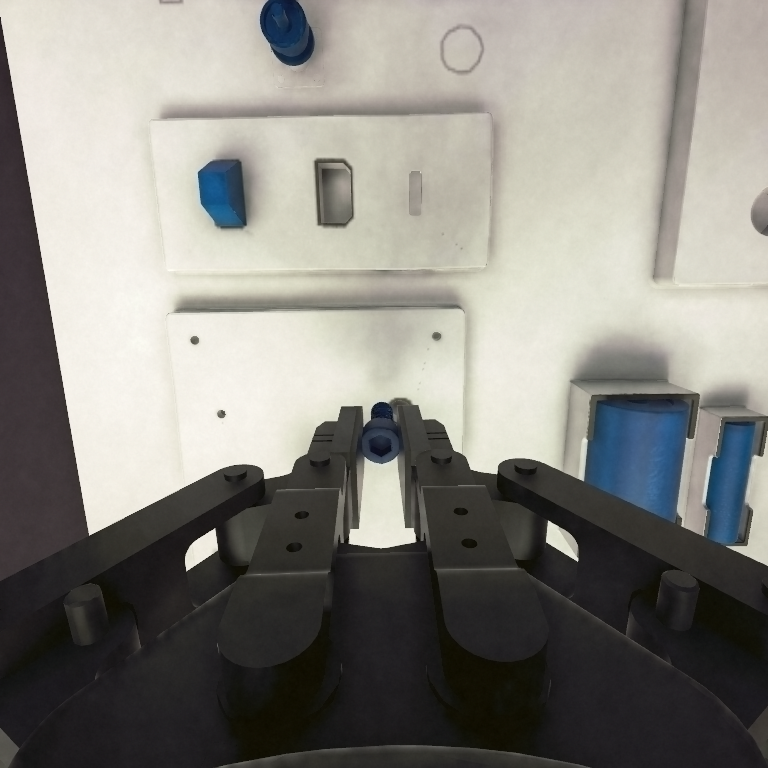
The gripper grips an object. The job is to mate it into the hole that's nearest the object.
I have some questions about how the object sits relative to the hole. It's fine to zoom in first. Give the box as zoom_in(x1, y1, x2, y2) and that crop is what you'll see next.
zoom_in(330, 370, 440, 480)
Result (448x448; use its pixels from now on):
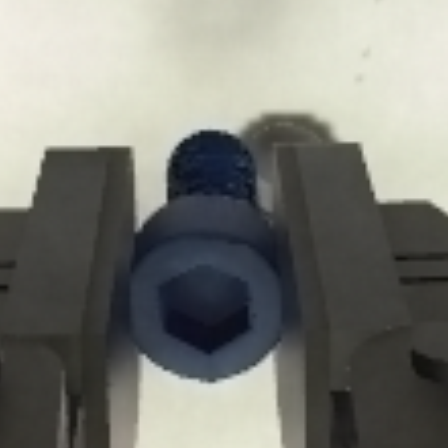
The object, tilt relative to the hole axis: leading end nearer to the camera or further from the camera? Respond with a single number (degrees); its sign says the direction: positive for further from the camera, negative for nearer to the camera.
-5
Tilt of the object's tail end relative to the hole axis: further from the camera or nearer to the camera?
Further
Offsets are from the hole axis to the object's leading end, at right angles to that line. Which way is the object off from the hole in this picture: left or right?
left
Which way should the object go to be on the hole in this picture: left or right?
right
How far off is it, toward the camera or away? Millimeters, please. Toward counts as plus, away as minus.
+4 mm
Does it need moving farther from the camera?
Yes.
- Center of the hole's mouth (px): [288, 172]
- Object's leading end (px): [211, 169]
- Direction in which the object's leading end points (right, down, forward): [0.01, -0.32, 0.95]
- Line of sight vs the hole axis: 17 deg
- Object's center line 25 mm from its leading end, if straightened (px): [207, 264]
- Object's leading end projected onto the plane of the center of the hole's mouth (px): [213, 133]
